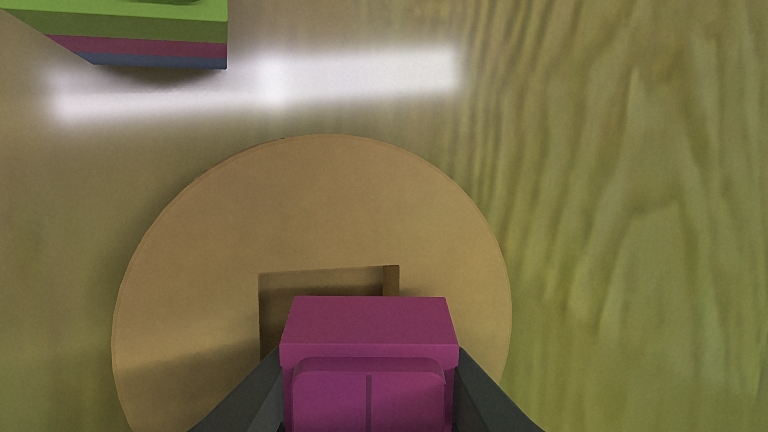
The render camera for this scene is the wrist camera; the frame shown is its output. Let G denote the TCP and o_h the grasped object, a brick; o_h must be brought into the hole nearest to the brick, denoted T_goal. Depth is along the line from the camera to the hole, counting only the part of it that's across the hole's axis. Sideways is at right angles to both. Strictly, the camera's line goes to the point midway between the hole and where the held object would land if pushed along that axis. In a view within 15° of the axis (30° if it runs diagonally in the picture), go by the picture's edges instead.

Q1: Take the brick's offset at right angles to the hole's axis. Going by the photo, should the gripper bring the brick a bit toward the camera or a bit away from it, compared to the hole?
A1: A bit toward the camera, 5.7 mm.
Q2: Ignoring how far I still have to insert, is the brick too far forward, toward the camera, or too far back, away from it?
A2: It's too far back.
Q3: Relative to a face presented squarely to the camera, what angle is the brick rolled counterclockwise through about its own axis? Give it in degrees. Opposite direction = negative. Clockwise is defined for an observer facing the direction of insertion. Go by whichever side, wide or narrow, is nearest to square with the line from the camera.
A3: 0.2
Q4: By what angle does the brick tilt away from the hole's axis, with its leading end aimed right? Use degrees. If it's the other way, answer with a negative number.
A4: 17.6
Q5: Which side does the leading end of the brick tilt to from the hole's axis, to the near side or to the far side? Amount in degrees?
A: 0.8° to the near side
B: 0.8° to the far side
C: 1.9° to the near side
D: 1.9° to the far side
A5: C
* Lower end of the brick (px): (369, 362)
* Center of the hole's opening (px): (331, 337)
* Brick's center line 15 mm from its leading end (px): (368, 406)
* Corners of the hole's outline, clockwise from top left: (257, 272), (399, 264), (398, 396), (261, 413)
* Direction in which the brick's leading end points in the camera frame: [-0.02, -0.30, 0.95]
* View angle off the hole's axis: 22.1°
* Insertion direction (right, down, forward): [-0.27, -0.12, 0.95]
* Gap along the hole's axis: 9.6 mm
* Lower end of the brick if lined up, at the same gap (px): (340, 352)
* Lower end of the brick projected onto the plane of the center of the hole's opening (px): (359, 347)
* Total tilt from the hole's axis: 17.7°
